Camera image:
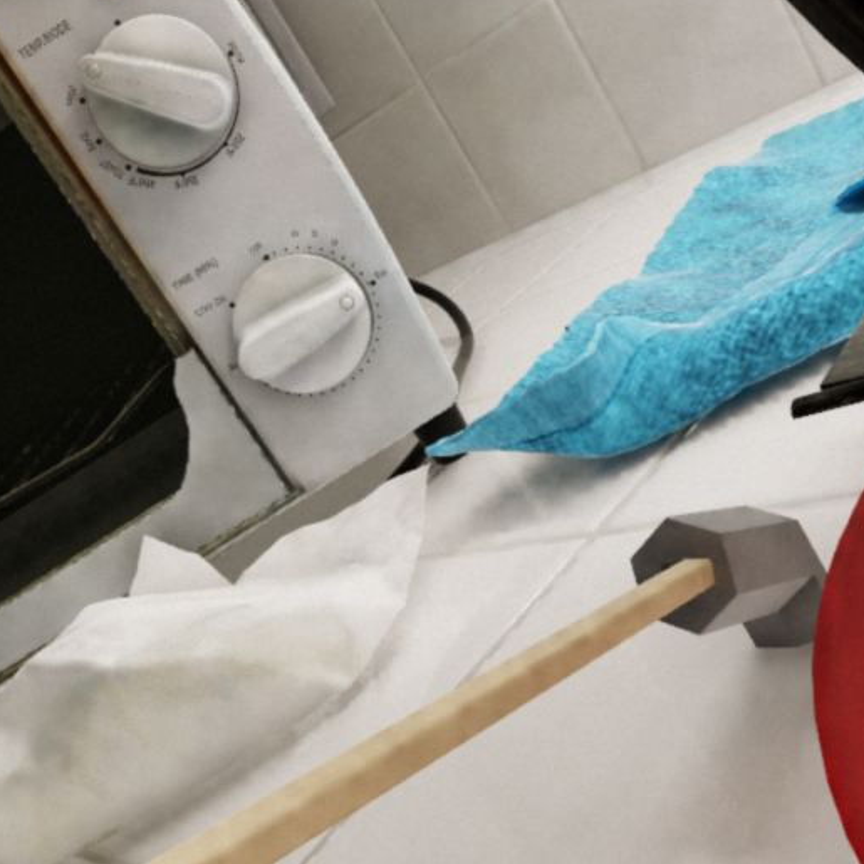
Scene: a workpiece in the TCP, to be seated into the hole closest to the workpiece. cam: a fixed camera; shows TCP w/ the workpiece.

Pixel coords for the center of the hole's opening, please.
x=681, y=576
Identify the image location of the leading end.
x=698, y=572
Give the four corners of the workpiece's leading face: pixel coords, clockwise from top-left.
x=681, y=559, x=711, y=558, x=715, y=585, x=684, y=586
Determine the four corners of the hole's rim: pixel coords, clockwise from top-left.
x=659, y=563, x=694, y=553, x=704, y=589, x=669, y=597
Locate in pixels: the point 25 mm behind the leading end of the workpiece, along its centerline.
x=611, y=624
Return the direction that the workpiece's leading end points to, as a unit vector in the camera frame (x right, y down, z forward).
[0.61, -0.19, 0.77]
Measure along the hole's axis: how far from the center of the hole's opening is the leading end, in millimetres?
1.2 mm
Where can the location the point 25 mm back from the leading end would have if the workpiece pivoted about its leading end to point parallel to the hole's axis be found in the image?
x=602, y=593
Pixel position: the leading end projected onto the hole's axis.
x=677, y=576
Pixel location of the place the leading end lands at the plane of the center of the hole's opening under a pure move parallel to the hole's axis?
x=702, y=571
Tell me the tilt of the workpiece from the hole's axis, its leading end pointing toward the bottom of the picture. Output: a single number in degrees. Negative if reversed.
-9
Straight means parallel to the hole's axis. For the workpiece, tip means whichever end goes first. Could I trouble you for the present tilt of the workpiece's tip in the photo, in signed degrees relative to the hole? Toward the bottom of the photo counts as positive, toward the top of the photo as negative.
-9°
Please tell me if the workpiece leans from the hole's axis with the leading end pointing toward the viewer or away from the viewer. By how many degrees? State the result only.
0°
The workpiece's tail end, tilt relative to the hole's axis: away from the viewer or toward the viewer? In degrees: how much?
0°
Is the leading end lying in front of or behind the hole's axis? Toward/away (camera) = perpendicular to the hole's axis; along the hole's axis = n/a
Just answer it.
in front
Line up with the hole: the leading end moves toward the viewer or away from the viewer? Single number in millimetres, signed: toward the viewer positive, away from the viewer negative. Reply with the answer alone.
-3.1
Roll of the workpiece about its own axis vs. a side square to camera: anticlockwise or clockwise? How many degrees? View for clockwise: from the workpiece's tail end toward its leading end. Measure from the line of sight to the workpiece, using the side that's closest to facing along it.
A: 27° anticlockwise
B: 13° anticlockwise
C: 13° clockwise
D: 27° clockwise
D
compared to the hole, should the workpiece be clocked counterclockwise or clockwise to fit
counterclockwise
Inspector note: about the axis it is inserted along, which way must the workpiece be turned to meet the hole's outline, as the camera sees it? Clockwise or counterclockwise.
counterclockwise
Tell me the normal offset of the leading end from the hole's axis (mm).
3.1
